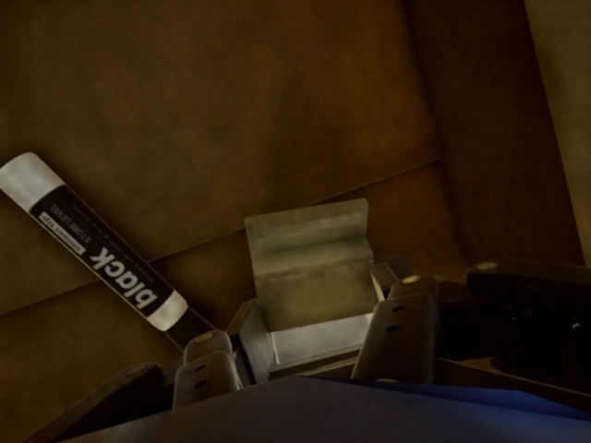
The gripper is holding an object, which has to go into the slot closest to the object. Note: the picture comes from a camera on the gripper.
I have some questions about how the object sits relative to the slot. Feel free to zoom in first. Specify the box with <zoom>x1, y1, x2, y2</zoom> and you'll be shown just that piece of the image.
<zoom>190, 190, 410, 410</zoom>
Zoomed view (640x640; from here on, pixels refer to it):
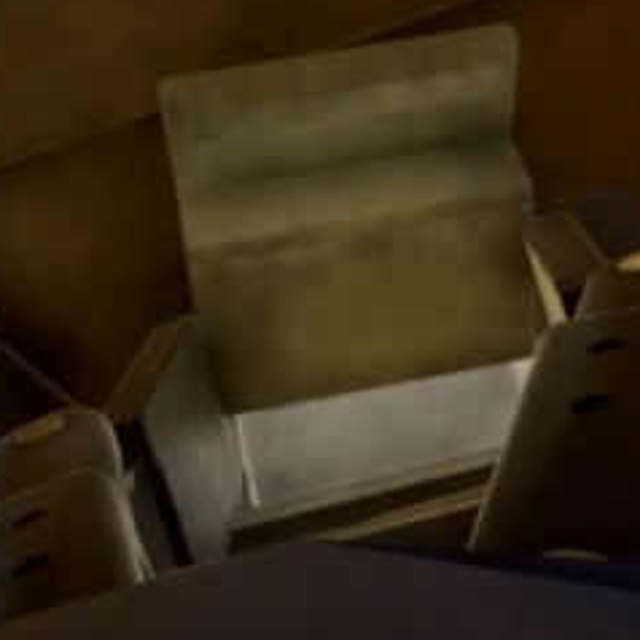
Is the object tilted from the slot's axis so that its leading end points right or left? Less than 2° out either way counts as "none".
none
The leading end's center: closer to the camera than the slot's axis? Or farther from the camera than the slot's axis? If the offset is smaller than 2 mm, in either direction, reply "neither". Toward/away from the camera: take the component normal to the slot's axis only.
farther
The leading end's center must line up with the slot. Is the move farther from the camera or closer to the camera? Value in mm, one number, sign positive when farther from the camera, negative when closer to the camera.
-5.5
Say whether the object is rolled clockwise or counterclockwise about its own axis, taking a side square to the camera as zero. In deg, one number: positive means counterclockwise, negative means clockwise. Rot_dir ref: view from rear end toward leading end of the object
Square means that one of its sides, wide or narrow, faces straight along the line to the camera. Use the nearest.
11.1
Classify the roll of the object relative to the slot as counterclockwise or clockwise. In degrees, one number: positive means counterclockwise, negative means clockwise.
-1.8
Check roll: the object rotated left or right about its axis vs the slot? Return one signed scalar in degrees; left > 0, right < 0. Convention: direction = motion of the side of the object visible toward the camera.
1.8
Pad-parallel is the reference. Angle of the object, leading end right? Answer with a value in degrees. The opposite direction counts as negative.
-12.8
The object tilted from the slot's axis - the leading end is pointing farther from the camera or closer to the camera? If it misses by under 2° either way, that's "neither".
closer
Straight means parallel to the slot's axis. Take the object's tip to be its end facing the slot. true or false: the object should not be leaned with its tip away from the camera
false
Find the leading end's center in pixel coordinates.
(362, 331)
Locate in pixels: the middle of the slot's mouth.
(393, 395)
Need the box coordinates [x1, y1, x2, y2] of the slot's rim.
[224, 293, 570, 508]
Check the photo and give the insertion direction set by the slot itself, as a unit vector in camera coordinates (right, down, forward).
[0.05, 0.58, 0.82]
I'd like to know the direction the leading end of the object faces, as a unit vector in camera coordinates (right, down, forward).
[0.05, 0.75, 0.66]
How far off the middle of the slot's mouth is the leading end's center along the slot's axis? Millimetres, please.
9.3 mm
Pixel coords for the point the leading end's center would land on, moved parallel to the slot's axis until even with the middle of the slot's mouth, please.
(363, 358)
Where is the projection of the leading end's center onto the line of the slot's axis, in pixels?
(393, 370)
